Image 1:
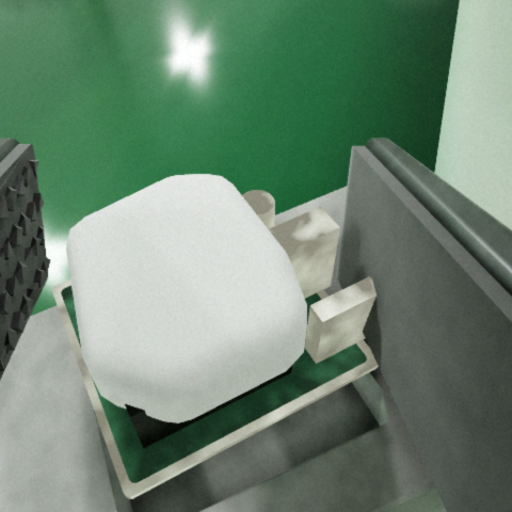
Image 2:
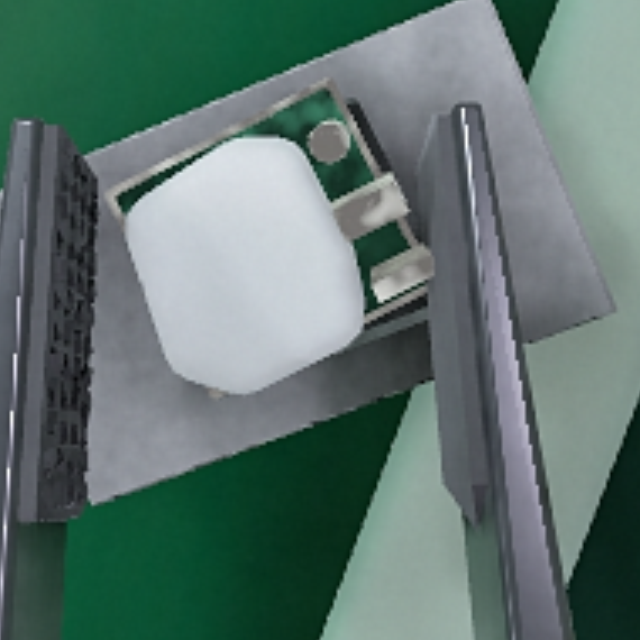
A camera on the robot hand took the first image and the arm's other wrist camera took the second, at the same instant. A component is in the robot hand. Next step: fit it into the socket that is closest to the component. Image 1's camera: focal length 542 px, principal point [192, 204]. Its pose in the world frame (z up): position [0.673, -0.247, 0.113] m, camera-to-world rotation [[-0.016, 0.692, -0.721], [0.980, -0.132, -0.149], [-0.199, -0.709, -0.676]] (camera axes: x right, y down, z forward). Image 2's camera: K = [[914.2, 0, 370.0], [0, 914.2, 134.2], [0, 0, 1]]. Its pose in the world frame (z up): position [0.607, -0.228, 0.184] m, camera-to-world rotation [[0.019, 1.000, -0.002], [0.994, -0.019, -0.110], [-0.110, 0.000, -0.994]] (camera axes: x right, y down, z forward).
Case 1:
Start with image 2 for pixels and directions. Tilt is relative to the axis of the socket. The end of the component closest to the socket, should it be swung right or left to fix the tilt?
It should be swung right.

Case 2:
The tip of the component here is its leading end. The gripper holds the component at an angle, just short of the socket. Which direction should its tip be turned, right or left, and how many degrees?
Right, 6 degrees

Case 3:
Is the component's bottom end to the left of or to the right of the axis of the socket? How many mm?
Left, 0.2 mm

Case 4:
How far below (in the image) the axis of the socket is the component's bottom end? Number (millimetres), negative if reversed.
-2.9

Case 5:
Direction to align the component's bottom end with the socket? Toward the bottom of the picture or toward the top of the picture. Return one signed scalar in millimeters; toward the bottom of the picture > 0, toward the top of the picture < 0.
2.9

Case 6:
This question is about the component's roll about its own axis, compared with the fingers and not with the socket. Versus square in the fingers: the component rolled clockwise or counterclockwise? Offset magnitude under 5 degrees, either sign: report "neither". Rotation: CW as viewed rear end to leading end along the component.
Counterclockwise

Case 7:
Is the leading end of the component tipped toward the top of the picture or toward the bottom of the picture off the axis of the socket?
Up

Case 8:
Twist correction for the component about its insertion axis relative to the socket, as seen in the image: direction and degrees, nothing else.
clockwise 5°

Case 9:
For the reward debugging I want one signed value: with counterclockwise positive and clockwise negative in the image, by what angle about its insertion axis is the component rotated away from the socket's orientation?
5°
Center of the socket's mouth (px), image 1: [217, 367]
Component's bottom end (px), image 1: [207, 325]
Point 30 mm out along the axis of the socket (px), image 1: [179, 254]
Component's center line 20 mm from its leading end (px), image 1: [197, 250]
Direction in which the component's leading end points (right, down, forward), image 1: [0.09, 0.68, 0.73]
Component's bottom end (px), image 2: [276, 236]
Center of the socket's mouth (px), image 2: [288, 247]
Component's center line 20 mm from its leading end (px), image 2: [262, 259]
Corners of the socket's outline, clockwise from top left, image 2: [131, 187], [364, 91], [451, 310], [214, 400]
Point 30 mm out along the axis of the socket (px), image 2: [245, 274]
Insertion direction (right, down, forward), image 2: [0.11, 0.00, 0.99]
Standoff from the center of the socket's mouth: 8.6 mm
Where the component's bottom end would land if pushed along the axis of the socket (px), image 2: [287, 230]
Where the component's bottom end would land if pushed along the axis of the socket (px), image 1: [215, 352]

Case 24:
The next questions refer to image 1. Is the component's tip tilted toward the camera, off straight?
No.
